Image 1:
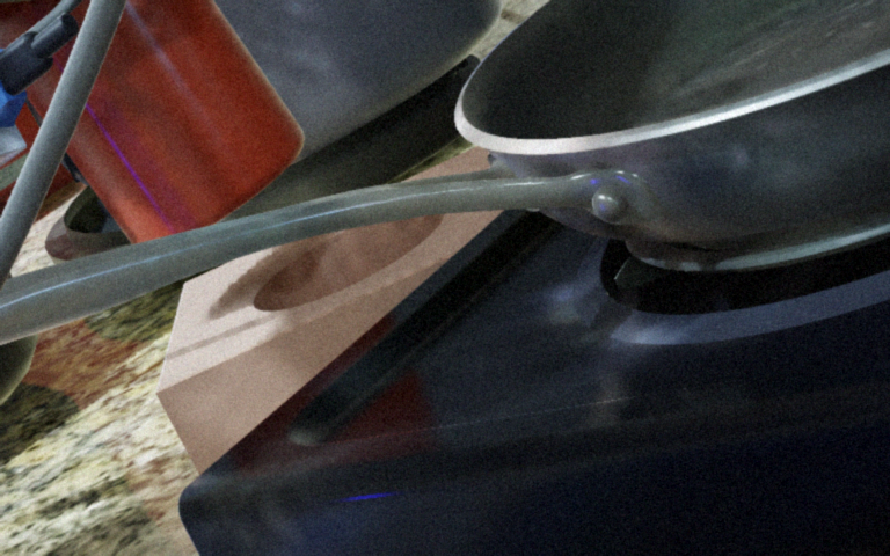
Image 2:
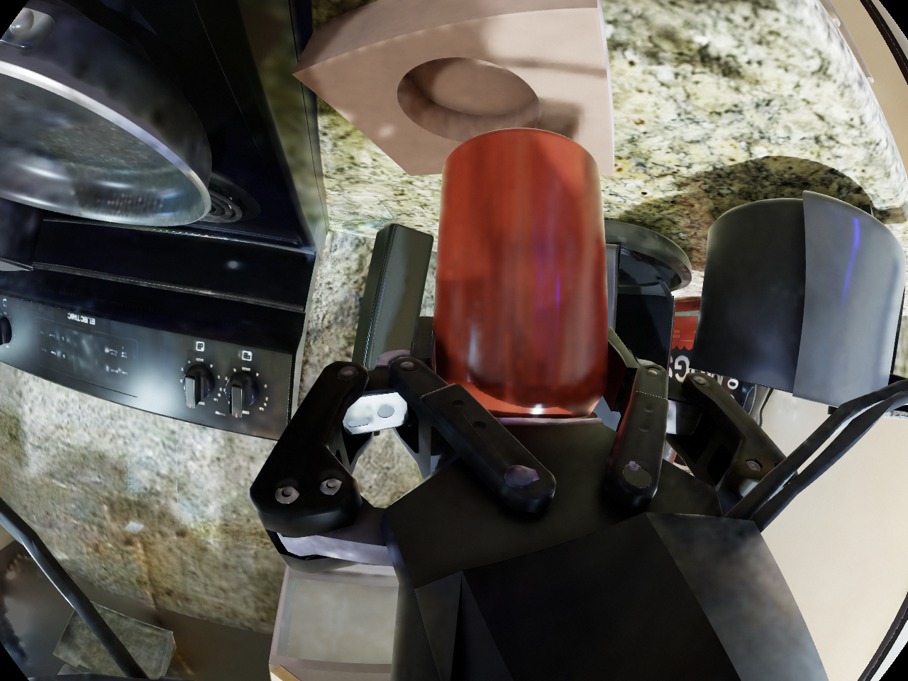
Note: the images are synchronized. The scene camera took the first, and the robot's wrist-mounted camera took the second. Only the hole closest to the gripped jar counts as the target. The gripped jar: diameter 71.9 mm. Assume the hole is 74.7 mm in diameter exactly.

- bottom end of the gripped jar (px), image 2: x=520, y=169
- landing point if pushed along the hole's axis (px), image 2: x=528, y=109
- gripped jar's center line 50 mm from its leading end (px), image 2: x=521, y=271
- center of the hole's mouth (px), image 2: x=468, y=106
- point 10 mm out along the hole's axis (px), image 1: x=335, y=232
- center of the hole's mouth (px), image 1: x=348, y=257
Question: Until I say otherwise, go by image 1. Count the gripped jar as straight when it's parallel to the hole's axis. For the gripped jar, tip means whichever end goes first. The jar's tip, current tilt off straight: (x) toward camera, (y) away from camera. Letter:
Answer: x
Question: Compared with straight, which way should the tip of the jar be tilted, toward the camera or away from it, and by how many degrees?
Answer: Away from the camera, 2°
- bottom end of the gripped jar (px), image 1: x=225, y=198
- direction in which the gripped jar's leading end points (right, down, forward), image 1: [0.55, 0.80, 0.24]
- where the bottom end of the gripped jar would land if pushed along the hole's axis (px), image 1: x=271, y=288
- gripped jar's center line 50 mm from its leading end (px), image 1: x=143, y=81
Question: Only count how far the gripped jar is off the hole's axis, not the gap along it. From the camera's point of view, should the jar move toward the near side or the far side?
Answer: Toward the near side.
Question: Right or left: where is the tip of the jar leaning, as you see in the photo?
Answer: right
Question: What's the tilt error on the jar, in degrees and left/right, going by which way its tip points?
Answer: 7° right
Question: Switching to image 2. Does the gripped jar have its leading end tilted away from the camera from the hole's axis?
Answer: yes
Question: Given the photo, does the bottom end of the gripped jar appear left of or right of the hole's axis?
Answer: right
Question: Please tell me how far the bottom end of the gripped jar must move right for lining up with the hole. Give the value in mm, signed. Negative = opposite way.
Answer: -30
